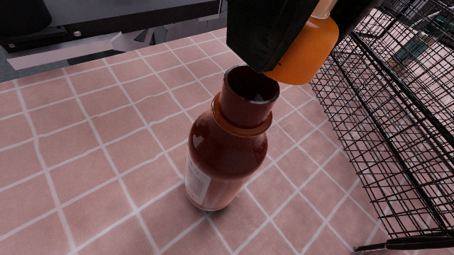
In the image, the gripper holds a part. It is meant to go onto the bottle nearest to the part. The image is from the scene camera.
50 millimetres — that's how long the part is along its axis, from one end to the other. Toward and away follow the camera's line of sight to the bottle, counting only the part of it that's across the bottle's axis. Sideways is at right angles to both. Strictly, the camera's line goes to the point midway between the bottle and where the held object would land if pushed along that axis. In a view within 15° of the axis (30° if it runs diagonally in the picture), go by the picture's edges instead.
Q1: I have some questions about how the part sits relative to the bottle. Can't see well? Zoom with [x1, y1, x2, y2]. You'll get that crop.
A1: [200, 0, 370, 170]
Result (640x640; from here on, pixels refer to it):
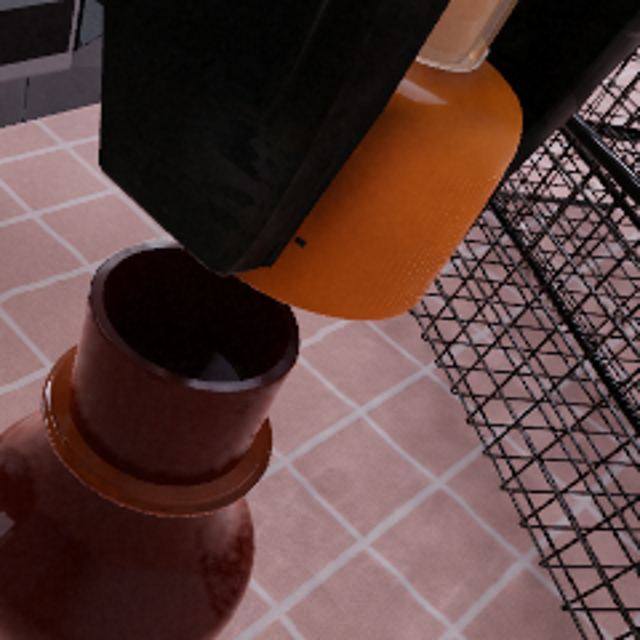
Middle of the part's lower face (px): (297, 230)
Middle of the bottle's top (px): (197, 310)
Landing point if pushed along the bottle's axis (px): (279, 267)
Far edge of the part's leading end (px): (317, 176)
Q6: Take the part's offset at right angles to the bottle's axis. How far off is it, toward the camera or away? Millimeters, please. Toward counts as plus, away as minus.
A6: -14 mm
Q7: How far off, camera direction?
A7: 14 mm too far from the camera.
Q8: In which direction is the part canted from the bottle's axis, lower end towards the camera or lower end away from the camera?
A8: Towards
